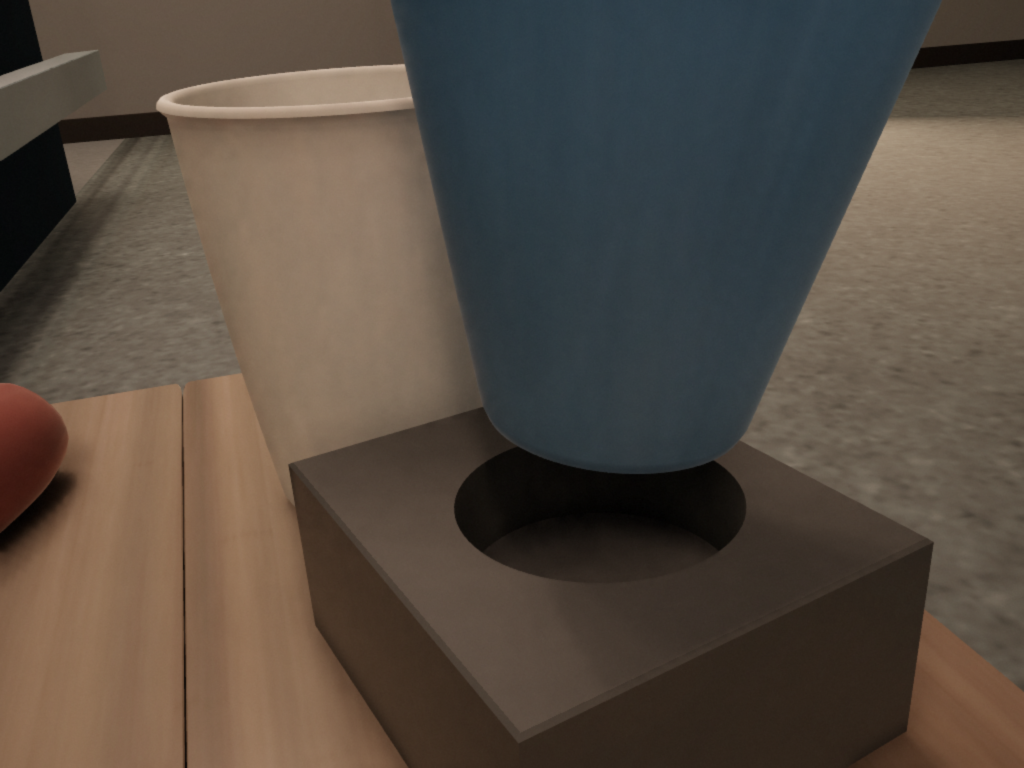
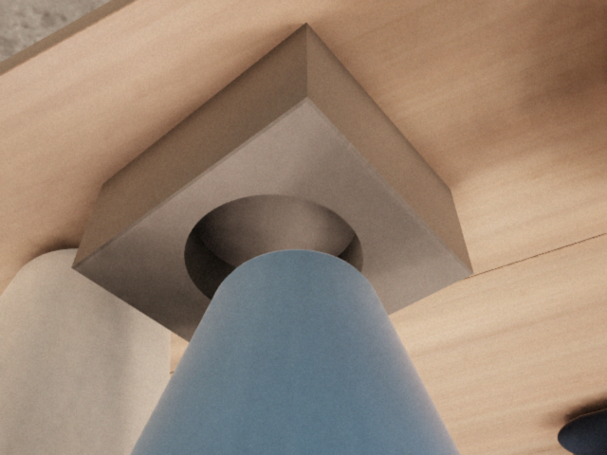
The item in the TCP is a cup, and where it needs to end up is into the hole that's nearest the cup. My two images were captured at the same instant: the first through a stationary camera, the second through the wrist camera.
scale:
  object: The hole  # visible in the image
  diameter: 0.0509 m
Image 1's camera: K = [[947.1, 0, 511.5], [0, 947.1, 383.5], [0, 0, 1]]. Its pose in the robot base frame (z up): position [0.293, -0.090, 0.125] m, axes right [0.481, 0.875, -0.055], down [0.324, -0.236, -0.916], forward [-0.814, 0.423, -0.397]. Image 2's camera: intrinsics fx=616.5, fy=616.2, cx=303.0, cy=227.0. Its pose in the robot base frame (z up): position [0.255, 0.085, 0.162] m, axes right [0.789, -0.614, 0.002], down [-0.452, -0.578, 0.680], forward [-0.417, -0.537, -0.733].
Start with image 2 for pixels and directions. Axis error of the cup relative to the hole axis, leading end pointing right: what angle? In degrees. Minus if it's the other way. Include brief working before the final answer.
Leading end at (295, 308)
30 mm back along its center line: (295, 404)
If it were straight, that would be at (294, 412)
The difference has a component of 0.6 px right
At about 4.5 px/mm, that's 0.6 / 4.5 = 0.1 mm
Its back end leans asin(0.1 / 30) = 0° that way
Answer: 0
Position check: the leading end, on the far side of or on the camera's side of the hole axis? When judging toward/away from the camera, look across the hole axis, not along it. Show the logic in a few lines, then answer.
Image 2: leading end at (295, 308), hole at (274, 262)
Image 1: leading end at (612, 414), hole at (598, 497)
Let g be the gap along the axis, d the offset away from image 2's camera, and s the offset to the right in image 2
s ≈ 6.3 mm
In image 2 it looks 11.4 mm out along the axis: 0.72 g + 0.69 d - 0.02 s = 11.4
In image 1 it looks 2.7 mm across the axis (right is positive): -0.99 d - 0.13 s = 2.7
Solving: g = 19.4 mm, d = -3.6 mm
Answer: Camera's side
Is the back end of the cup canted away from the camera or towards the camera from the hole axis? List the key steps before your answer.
If it were straight, the cup would be seen about 50° from end-on
It's seen about 45° from end-on
Its back end leans 50 - 45 = 5° towards the camera, so its leading end points away from the camera
Answer: Towards
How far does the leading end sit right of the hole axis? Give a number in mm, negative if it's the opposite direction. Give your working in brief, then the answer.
Leading end at (295, 308), hole at (274, 262)
Gap along the axis ≈ 19.3 mm
Pushed straight in, it lands at (296, 254)
Its miss has a component of 22.1 px right
Scale that way ≈ 3.52 px/mm
Offset = 22.1 / 3.52 = 6.3 mm
Answer: 6.3
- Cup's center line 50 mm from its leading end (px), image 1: (642, 94)
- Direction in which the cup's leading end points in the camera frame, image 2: [-0.01, -0.61, 0.79]
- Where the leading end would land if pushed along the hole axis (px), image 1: (614, 517)
